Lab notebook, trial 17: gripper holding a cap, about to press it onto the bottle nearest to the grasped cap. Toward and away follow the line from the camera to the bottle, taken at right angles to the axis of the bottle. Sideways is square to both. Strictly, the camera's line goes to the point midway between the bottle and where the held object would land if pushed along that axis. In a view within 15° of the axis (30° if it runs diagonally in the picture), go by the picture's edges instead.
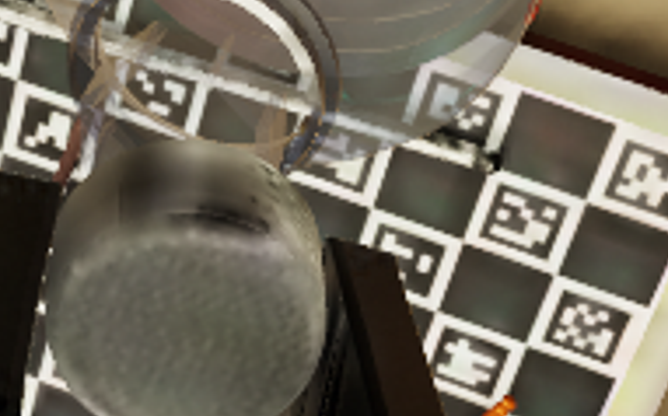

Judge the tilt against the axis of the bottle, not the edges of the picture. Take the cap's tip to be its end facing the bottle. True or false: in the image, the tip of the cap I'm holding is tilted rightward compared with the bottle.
False

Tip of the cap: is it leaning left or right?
Left.

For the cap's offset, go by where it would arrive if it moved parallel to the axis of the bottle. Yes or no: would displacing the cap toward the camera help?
No

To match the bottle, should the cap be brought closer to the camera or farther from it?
Farther

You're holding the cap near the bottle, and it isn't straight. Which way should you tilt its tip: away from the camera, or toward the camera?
toward

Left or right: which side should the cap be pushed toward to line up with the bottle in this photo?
left

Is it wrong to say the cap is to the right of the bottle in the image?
No
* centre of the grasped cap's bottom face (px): (185, 258)
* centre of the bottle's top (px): (174, 149)
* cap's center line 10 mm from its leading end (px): (185, 322)
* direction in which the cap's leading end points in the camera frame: [0.01, -0.47, 0.88]
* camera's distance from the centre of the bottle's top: 21.5 cm
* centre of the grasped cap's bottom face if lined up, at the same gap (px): (123, 250)
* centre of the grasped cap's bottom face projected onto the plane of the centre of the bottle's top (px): (232, 155)
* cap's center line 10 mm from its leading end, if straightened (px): (156, 322)
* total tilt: 15 degrees
